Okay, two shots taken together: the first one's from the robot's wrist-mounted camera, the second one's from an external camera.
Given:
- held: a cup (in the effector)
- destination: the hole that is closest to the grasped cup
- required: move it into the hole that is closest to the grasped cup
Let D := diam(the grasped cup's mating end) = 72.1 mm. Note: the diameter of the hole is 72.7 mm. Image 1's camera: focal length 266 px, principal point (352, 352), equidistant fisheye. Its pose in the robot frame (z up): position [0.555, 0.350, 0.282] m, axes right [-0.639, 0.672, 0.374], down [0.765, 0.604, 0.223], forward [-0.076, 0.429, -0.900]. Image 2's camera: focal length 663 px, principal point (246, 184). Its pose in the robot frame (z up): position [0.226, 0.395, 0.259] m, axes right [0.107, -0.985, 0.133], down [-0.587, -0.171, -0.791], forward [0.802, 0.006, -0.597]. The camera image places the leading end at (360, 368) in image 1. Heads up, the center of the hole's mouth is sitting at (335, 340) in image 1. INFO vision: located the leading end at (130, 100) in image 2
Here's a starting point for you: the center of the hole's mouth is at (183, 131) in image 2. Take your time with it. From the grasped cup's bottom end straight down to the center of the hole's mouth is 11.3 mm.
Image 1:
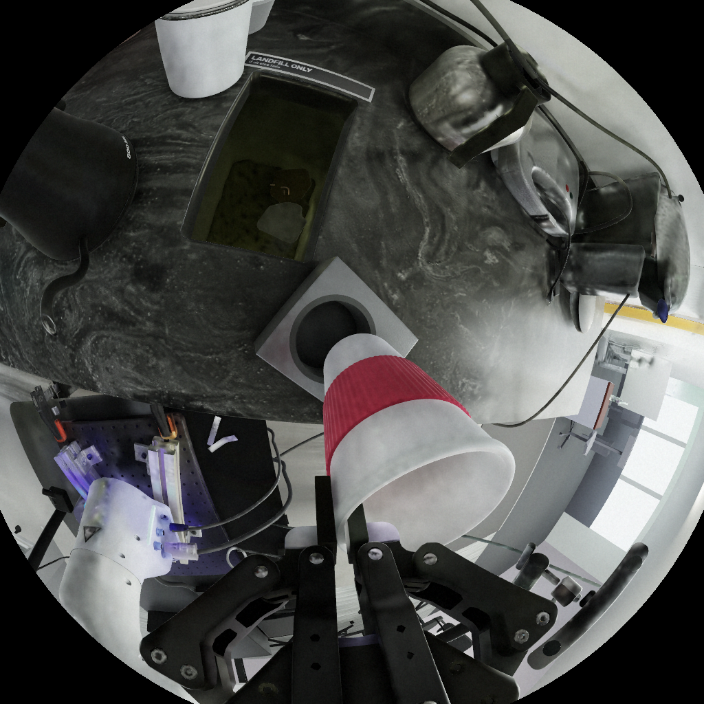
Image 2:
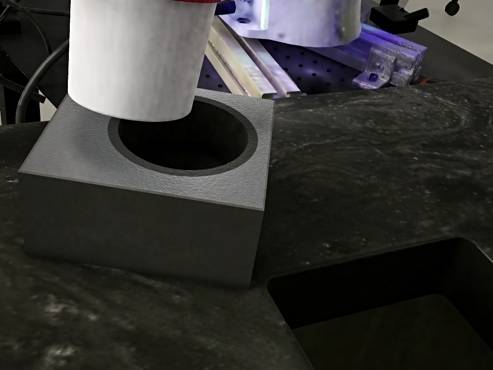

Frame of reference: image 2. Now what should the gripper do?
Tilt the cup's rear end 5.0° left and 13.2° to the near side, pivoting on its leading end. Shift the cup 30.6 mm right and 9.9 mm to the near side. Then guide it straight in.
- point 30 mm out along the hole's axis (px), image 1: (346, 347)
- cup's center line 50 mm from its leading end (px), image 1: (373, 396)
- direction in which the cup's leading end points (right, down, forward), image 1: [-0.18, -0.37, 0.91]
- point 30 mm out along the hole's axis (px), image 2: (188, 84)
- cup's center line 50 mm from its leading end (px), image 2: (142, 10)
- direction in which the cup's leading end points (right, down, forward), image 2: [-0.20, 0.90, 0.39]
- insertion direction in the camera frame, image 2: [-0.13, 0.79, 0.60]
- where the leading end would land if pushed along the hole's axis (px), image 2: (130, 118)
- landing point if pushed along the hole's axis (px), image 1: (355, 364)
